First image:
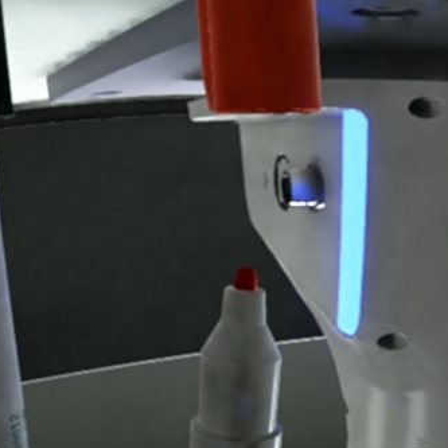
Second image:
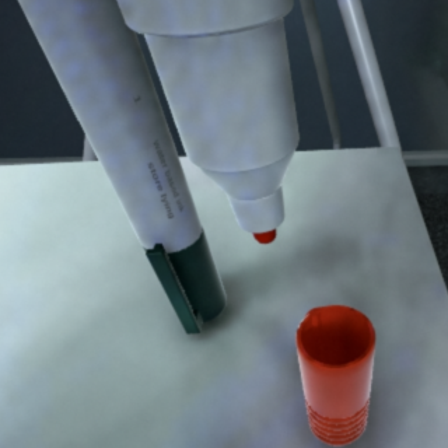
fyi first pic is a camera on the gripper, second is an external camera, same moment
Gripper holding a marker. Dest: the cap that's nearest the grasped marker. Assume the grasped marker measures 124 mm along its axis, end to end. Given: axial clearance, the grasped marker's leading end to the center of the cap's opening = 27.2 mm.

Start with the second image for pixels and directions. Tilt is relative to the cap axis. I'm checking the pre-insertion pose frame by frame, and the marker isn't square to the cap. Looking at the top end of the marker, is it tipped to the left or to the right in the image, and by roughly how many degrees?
To the left, about 3°

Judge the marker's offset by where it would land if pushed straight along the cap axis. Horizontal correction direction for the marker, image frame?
right

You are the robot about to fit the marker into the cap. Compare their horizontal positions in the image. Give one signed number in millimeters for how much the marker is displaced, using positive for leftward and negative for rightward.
+10 mm

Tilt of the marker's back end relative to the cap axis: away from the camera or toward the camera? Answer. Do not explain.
away
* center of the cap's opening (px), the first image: (267,111)
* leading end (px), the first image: (246,267)
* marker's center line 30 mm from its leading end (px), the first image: (236,424)
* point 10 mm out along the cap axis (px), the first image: (271,171)
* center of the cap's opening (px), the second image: (335,335)
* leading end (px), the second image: (266,240)
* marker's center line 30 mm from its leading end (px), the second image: (212,13)
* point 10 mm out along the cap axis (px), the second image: (335,306)
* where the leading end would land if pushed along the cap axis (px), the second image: (285,336)
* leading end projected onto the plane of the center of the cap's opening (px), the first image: (236,114)
